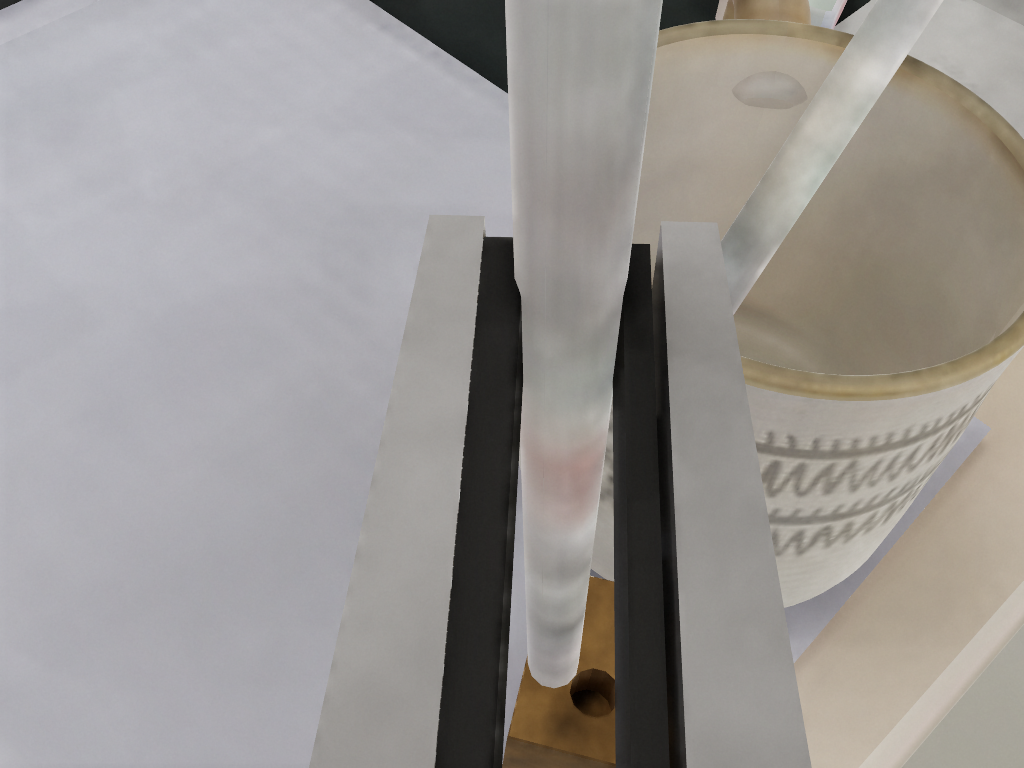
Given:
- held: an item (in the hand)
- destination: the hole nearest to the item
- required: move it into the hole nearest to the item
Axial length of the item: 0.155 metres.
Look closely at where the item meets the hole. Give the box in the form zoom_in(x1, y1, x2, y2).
zoom_in(390, 518, 640, 768)
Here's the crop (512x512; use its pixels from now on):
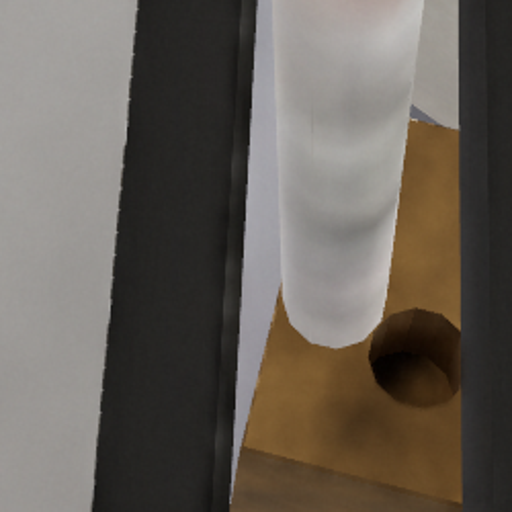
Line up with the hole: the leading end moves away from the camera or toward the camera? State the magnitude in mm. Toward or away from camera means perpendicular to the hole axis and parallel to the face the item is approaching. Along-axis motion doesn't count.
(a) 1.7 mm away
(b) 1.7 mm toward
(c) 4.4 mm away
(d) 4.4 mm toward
c
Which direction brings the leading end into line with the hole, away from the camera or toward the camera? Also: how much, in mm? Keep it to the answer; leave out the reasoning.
Away, 4.4 mm
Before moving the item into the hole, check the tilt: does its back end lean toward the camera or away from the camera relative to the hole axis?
Toward
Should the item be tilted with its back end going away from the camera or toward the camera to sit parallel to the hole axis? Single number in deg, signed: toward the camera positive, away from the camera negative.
-8.6
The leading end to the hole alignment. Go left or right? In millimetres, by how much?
Right, 7.8 mm
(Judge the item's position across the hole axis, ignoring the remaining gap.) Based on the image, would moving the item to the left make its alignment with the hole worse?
Yes
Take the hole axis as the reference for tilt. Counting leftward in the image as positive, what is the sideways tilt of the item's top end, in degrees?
2.2°
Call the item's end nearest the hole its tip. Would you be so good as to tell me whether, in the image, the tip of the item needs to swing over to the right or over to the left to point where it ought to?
It needs to swing 2.2° over to the left.
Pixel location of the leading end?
(334, 301)
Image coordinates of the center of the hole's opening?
(419, 357)
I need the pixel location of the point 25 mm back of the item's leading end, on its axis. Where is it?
(338, 206)
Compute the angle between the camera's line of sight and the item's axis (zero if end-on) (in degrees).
14.3 degrees
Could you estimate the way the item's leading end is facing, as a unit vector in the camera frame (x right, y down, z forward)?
[0.02, 0.48, 0.87]
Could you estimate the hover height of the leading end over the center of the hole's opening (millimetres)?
16.5 mm
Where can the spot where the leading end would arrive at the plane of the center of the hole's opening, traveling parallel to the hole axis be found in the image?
(316, 377)
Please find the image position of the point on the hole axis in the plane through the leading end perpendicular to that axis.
(445, 280)
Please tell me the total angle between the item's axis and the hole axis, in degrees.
8.9 degrees
